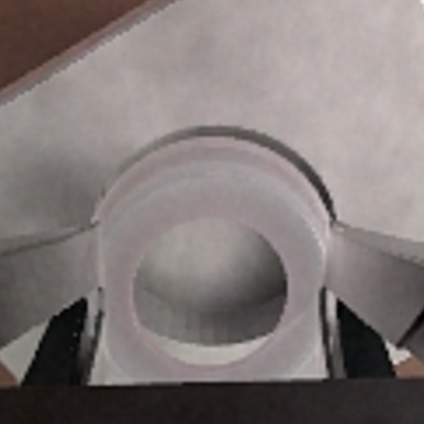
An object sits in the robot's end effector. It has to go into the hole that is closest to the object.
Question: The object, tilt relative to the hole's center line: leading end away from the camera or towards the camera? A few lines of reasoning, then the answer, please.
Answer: If it were straight, the object would be seen about 30° from end-on
It's seen about 17° from end-on
Its tail end leans 30 - 17 = 13° towards the camera, so its leading end points away from the camera
=> Away

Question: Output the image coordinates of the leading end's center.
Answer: x=213, y=258

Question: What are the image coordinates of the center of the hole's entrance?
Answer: x=216, y=241

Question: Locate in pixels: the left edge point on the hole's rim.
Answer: x=90, y=235

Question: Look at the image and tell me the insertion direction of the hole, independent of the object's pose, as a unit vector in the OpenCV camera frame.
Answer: [-0.08, -0.30, 0.95]

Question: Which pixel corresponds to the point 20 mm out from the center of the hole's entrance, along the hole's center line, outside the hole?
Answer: x=212, y=302

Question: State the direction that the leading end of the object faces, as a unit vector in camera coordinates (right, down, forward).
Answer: [-0.10, -0.08, 0.99]

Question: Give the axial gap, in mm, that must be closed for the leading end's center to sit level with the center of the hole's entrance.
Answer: 6.0 mm

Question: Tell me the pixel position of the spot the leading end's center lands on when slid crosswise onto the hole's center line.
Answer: x=215, y=258

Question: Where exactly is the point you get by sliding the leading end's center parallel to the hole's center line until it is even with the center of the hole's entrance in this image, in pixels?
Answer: x=214, y=241

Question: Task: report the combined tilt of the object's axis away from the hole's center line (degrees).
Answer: 13 degrees
